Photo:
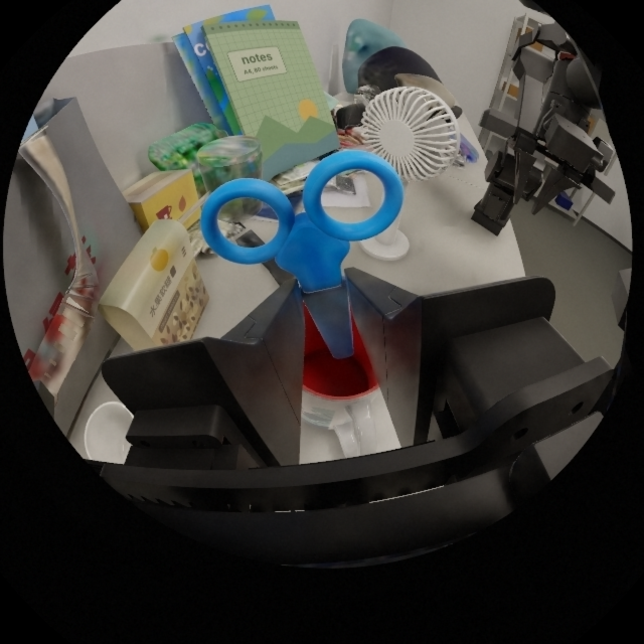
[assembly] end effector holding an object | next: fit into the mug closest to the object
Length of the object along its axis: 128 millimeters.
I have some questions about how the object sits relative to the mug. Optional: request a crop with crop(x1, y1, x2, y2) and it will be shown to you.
crop(200, 200, 480, 480)
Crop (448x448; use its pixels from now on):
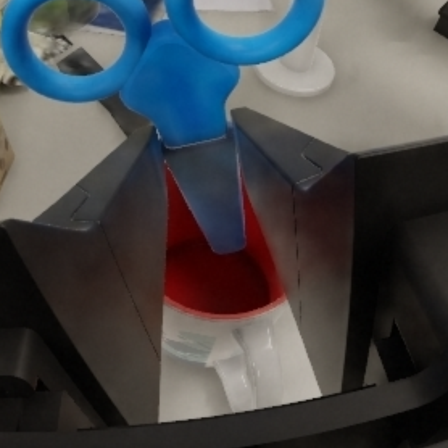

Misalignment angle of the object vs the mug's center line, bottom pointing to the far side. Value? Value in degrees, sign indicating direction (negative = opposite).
6

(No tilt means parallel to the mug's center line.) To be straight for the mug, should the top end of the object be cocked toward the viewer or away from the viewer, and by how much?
Away from the viewer, 6°

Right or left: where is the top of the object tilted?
left

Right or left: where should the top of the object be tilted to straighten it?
right

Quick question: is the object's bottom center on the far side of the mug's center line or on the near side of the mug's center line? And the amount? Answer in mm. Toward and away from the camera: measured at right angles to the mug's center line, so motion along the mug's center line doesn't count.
near side, 10.1 mm

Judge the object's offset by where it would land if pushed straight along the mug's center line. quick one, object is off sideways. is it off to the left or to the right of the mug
to the right

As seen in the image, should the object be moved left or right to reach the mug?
Left

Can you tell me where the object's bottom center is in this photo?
(229, 246)

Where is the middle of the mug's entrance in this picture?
(222, 223)

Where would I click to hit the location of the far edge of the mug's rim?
(240, 150)

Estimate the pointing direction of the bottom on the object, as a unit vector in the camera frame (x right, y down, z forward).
[0.19, 0.50, 0.85]

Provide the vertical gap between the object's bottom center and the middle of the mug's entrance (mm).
0.6 mm

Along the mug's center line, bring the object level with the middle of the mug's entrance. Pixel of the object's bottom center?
(229, 247)

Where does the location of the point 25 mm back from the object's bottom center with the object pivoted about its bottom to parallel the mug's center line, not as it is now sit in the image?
(238, 214)
